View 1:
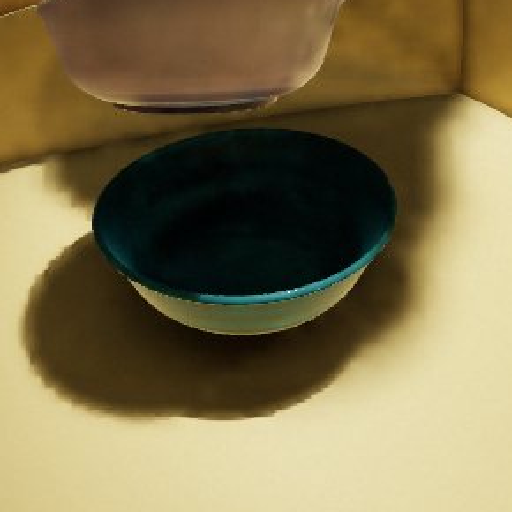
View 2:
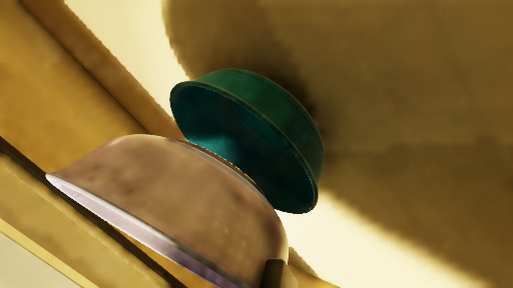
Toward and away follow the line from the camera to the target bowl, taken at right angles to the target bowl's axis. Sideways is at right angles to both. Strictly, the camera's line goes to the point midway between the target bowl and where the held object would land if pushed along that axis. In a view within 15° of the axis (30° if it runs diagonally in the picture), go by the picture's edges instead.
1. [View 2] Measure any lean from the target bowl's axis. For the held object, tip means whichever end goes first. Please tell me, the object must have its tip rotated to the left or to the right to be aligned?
To the right.
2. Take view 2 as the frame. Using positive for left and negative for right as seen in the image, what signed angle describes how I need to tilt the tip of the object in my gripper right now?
-8°
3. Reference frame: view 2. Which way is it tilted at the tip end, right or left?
left
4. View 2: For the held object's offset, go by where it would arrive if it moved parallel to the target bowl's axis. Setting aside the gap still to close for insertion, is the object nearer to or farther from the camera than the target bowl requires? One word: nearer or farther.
nearer
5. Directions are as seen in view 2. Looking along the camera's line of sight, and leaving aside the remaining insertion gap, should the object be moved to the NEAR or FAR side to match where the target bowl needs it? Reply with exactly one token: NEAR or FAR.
FAR
